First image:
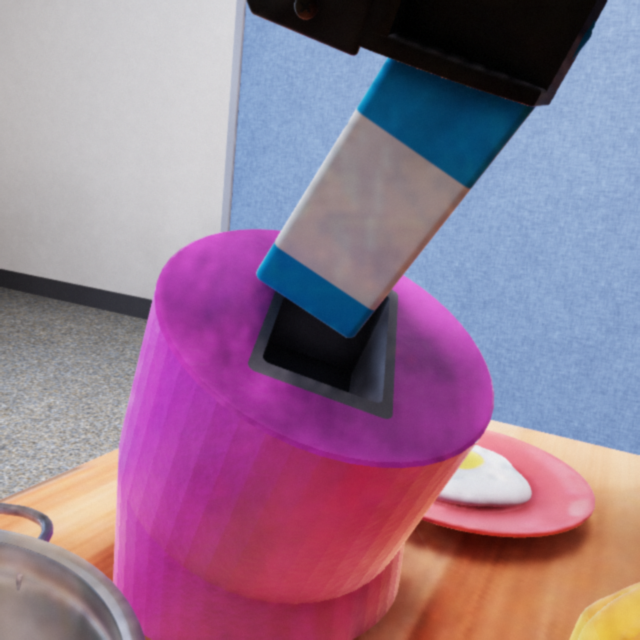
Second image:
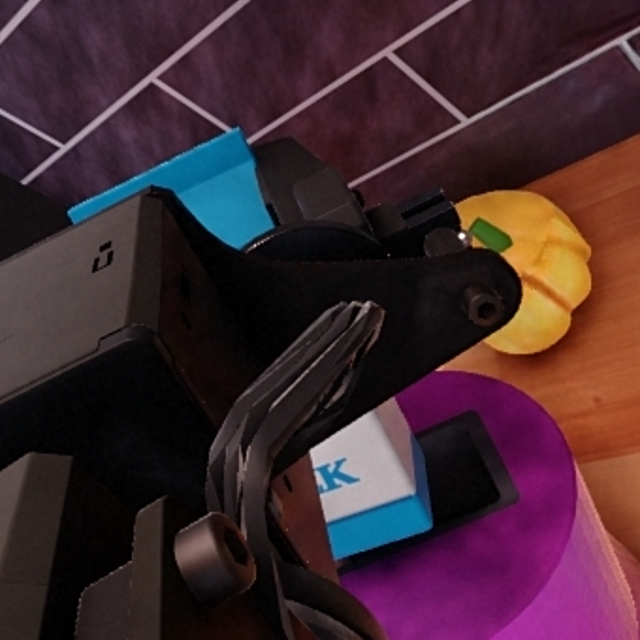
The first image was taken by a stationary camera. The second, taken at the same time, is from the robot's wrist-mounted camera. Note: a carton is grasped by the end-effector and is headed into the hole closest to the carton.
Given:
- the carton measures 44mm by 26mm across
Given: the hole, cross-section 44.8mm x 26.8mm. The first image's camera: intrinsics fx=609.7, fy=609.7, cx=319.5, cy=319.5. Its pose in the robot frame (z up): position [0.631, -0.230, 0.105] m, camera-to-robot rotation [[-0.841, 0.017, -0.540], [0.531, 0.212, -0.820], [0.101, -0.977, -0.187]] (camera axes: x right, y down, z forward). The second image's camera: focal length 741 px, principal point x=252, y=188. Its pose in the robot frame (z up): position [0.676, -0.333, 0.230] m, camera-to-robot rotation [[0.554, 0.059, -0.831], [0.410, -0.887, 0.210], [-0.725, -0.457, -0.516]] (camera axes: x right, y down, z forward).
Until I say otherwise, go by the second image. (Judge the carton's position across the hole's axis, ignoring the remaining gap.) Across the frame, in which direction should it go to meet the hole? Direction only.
right
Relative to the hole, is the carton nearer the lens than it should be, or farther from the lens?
Nearer
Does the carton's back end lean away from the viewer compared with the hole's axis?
Yes
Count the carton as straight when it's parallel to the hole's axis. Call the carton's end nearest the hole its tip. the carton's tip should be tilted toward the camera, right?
no
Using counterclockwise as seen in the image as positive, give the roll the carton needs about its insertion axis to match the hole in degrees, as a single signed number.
7
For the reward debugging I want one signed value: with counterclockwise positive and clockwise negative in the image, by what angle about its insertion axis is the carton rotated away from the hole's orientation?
-7°
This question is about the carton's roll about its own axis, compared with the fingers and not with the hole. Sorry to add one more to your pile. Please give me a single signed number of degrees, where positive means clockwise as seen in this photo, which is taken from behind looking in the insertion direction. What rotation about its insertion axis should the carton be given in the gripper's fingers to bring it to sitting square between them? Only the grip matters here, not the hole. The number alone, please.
-9
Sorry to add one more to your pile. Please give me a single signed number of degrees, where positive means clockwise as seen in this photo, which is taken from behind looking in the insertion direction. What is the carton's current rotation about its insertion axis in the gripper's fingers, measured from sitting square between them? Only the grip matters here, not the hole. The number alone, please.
9
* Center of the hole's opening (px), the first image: x=334, y=323
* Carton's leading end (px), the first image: x=324, y=271
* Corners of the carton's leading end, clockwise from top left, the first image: x=303, y=213, x=380, y=265, x=350, y=343, x=251, y=278
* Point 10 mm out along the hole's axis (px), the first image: x=349, y=290
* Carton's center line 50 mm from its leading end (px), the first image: x=446, y=94
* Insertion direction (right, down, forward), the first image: [-0.34, 0.77, 0.55]
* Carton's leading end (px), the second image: x=342, y=520
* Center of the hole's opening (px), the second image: x=396, y=492
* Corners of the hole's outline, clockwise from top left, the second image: x=306, y=487, x=464, y=419, x=502, y=499, x=321, y=574
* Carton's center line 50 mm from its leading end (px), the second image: x=245, y=343
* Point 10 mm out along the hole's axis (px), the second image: x=380, y=464
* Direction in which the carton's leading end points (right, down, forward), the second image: [0.46, 0.87, 0.18]
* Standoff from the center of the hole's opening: 0.50 cm
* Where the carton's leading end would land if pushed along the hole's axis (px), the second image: x=351, y=534
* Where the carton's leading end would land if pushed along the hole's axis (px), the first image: x=317, y=287
